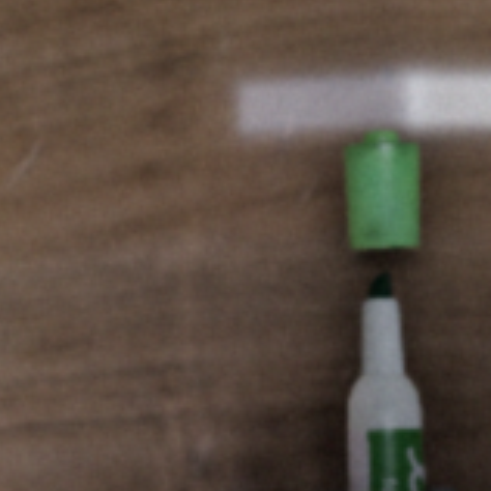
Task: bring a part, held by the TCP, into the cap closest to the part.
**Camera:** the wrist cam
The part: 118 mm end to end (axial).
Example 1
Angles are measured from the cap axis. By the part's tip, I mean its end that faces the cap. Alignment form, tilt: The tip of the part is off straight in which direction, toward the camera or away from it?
The tip is off straight by 14° away from the camera.

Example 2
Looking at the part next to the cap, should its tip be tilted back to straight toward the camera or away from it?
Its tip should be tilted back toward the camera.
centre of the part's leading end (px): (382, 272)
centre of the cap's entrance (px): (384, 247)
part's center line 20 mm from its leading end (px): (386, 361)
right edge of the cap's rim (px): (406, 246)
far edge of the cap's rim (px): (384, 248)
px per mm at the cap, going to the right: 4.5
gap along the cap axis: 5.6 mm
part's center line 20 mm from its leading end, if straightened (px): (386, 360)
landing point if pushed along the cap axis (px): (382, 247)
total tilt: 14°
